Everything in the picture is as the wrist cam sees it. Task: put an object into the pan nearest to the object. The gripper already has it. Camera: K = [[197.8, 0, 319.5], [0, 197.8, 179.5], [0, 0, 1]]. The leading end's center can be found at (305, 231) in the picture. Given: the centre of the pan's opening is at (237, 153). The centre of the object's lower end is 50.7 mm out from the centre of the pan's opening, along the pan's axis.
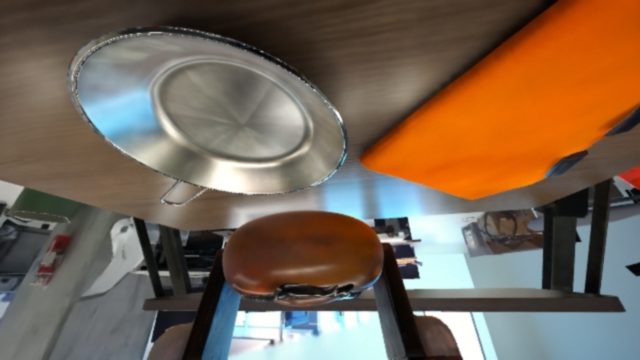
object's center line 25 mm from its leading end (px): (305, 292)
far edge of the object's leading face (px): (294, 246)
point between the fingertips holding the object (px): (306, 243)
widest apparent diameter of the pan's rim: 270 px
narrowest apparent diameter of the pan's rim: 140 px
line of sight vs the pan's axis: 57.9 degrees
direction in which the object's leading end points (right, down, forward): [-0.04, -0.85, 0.53]
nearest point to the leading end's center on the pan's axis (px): (219, 236)
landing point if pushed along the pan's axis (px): (306, 144)
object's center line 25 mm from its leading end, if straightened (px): (304, 292)
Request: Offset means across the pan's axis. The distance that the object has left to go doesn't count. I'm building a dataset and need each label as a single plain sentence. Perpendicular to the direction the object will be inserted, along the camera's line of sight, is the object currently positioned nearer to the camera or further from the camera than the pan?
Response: It is positioned nearer to the camera.
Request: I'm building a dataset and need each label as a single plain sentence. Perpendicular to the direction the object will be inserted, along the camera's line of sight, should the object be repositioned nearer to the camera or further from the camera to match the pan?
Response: It should be repositioned further from the camera.
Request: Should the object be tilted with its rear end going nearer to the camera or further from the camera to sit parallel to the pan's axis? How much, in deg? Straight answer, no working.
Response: further, 5.4 degrees
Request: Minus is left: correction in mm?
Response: -39.6 mm
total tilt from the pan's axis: 5.5 degrees
